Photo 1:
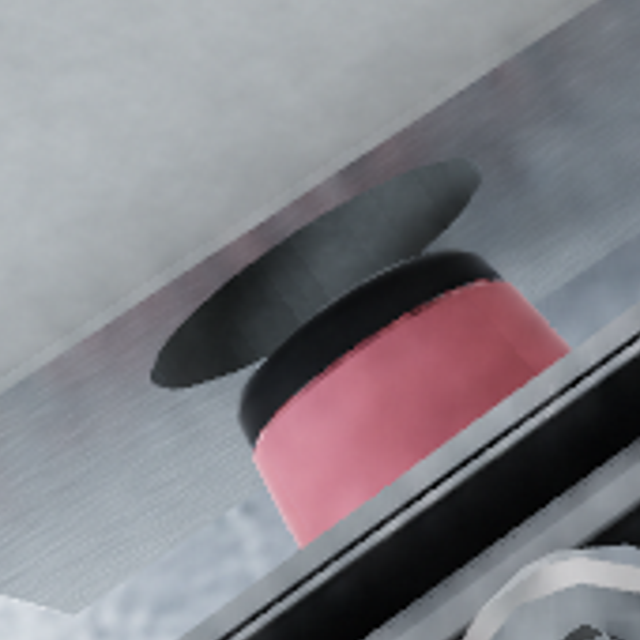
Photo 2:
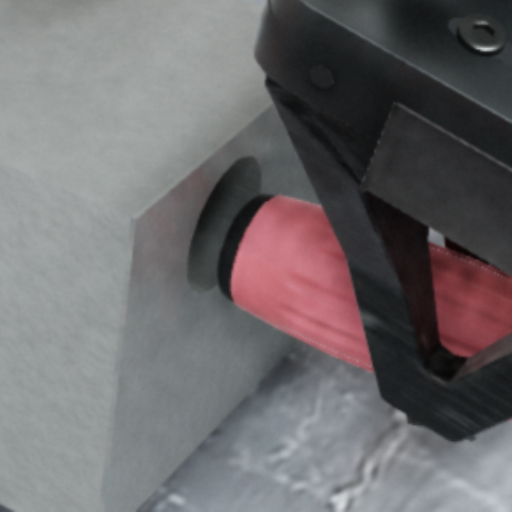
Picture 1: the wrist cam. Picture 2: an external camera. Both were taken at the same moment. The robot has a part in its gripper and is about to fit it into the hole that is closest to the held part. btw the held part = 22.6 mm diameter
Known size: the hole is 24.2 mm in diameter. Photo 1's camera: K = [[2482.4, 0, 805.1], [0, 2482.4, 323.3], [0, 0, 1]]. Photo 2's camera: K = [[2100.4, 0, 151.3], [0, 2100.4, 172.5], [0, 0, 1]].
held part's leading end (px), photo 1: [344, 315]
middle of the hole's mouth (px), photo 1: [320, 275]
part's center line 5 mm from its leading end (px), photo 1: [389, 379]
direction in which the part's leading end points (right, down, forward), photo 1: [-0.59, -0.80, 0.12]
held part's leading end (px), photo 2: [236, 241]
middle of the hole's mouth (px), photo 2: [224, 225]
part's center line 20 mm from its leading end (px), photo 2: [344, 284]
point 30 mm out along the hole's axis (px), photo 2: [388, 293]
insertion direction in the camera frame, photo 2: [-0.85, -0.35, 0.39]
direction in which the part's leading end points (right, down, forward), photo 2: [-0.86, -0.34, 0.39]
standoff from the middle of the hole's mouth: 2.5 mm
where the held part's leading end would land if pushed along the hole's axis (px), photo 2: [222, 235]
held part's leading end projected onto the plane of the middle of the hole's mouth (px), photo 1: [322, 283]
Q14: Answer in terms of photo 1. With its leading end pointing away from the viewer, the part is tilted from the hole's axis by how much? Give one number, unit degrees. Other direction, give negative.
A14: 1
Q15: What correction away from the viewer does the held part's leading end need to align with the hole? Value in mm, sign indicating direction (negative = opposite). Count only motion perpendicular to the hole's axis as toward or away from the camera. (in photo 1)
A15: -2.1
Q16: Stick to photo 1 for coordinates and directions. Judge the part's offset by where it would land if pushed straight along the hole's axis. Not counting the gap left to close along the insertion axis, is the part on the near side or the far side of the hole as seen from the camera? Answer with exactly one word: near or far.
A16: far
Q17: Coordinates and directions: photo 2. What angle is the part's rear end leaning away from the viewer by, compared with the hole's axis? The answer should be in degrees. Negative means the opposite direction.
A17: 0
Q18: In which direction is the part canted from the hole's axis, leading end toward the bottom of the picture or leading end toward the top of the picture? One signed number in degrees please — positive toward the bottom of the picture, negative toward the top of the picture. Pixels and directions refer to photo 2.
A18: 1
